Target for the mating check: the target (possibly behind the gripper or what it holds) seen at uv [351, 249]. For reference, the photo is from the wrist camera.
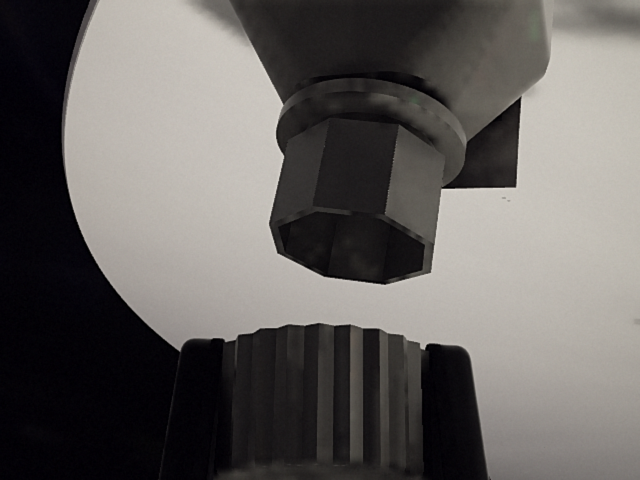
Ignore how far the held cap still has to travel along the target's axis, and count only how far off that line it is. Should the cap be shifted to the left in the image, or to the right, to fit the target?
It should be shifted to the right.
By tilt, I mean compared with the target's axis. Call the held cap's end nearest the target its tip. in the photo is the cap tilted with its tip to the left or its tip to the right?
left
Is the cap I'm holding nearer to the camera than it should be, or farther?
It's farther than it should be.
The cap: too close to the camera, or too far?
Too far
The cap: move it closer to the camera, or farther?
Closer
